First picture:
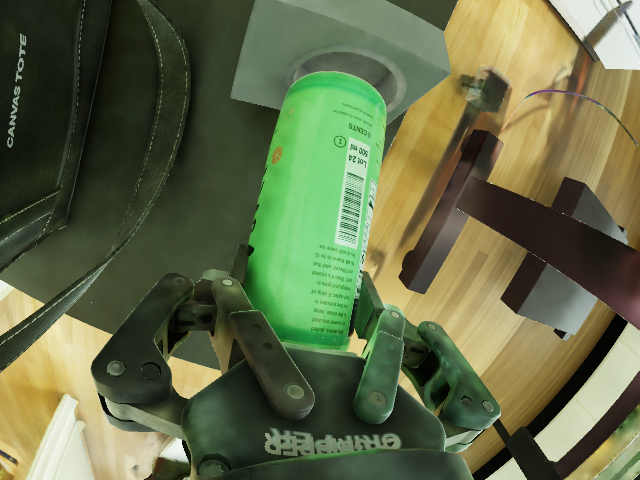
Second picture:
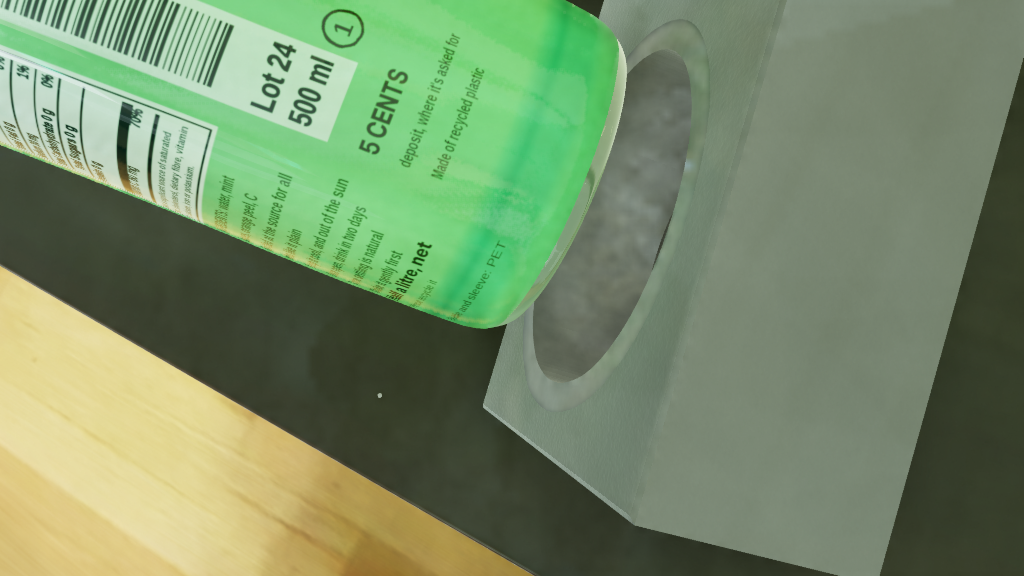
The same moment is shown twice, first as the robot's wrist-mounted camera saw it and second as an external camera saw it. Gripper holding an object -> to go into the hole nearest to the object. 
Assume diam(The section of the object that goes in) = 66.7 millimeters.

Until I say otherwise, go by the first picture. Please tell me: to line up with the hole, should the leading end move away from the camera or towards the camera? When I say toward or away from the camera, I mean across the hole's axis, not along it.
towards
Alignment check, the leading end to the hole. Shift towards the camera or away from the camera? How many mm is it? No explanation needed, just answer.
2.5 mm towards
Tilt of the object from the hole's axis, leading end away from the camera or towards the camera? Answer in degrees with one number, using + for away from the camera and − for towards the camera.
0
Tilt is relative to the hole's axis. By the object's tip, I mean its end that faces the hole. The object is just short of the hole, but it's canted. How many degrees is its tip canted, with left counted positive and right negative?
-5°
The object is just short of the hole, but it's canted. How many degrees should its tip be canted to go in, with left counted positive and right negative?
+5°
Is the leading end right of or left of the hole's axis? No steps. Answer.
left
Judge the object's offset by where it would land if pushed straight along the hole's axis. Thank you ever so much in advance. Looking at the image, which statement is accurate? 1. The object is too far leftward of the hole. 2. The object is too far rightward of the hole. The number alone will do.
1
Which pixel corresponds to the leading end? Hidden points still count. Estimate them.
[337, 99]
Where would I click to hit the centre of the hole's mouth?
[345, 88]
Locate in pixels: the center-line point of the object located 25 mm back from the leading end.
[330, 130]
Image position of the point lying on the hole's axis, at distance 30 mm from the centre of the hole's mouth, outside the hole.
[342, 124]
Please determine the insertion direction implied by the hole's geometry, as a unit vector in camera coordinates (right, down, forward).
[0.10, -0.98, 0.20]
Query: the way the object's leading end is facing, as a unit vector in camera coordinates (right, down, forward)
[0.18, -0.97, 0.19]
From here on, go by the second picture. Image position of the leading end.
[560, 189]
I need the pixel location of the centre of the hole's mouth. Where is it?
[601, 217]
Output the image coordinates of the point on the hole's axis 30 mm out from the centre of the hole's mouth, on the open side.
[461, 169]
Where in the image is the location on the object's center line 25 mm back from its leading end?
[447, 141]
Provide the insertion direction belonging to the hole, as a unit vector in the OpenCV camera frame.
[0.92, 0.29, 0.25]
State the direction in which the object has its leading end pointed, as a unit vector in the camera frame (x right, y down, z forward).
[0.91, 0.36, 0.21]
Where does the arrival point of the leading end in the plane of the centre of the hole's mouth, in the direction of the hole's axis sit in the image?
[598, 202]
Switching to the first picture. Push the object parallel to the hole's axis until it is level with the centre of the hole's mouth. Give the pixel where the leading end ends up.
[338, 89]
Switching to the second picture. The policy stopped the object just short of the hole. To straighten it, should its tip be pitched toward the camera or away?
Its tip should be pitched away from the camera.
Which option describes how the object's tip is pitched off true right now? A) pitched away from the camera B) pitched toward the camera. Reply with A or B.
B
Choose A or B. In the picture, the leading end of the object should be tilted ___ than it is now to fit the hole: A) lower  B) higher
B
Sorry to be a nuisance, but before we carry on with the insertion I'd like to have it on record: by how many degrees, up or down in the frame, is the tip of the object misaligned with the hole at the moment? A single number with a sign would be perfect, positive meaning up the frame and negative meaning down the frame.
-4°
